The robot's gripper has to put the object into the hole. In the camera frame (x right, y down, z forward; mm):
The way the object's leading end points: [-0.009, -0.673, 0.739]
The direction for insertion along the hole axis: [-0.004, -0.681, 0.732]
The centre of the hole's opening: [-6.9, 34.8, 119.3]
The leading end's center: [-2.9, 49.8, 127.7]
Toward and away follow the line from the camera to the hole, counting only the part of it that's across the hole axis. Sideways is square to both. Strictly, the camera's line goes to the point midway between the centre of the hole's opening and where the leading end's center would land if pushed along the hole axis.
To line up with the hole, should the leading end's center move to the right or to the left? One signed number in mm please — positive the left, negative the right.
5
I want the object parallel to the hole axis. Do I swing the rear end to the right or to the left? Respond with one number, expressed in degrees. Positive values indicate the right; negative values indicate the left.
0
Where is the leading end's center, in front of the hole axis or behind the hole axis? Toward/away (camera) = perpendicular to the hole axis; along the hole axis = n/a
Behind
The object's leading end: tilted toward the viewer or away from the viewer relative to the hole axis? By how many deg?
Away, 1 deg
